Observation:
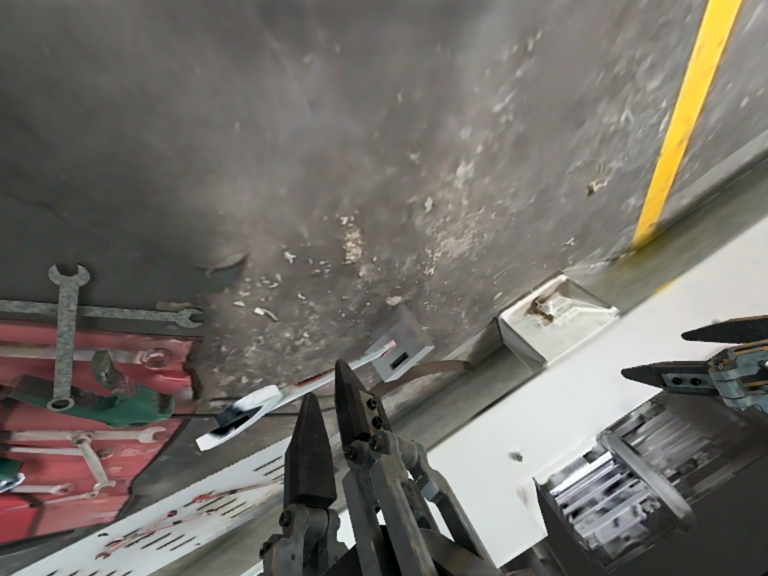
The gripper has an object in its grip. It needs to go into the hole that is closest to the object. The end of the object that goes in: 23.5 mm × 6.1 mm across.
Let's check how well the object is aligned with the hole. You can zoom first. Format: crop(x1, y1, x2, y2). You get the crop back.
crop(340, 290, 440, 390)
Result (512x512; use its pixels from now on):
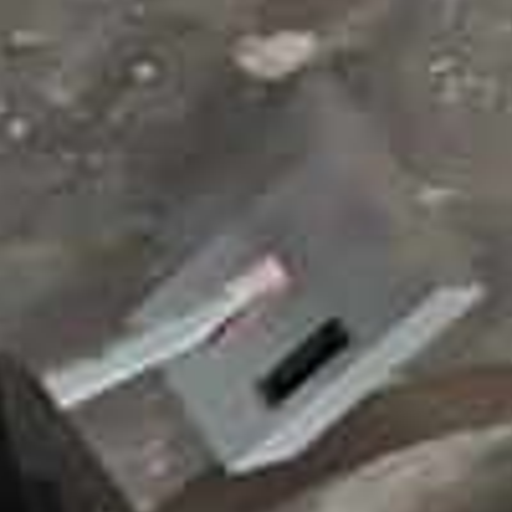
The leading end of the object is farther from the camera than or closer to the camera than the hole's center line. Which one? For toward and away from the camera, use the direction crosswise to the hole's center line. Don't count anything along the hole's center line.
closer
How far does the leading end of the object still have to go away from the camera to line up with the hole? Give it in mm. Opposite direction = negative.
+4.5
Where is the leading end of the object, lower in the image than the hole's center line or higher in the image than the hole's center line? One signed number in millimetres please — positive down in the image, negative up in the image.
-15.5
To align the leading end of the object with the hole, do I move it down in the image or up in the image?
down
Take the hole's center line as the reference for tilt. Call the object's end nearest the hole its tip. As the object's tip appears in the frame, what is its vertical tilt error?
Tip tilted up
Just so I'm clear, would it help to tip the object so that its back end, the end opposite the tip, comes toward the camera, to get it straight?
No
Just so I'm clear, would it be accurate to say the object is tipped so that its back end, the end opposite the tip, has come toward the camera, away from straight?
Yes
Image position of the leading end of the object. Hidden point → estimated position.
(253, 296)
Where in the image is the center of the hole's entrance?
(302, 363)
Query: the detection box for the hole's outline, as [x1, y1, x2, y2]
[258, 320, 347, 406]
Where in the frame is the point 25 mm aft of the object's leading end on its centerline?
(217, 313)
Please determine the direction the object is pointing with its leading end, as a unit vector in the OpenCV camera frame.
[0.30, 0.08, 0.95]
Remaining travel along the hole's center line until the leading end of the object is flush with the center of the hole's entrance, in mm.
Unclear from this far: about 15 to 50 mm. A closer look would settle it.
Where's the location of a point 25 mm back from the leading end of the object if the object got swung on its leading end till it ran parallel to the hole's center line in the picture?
(201, 297)
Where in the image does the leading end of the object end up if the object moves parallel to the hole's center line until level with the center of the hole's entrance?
(314, 295)
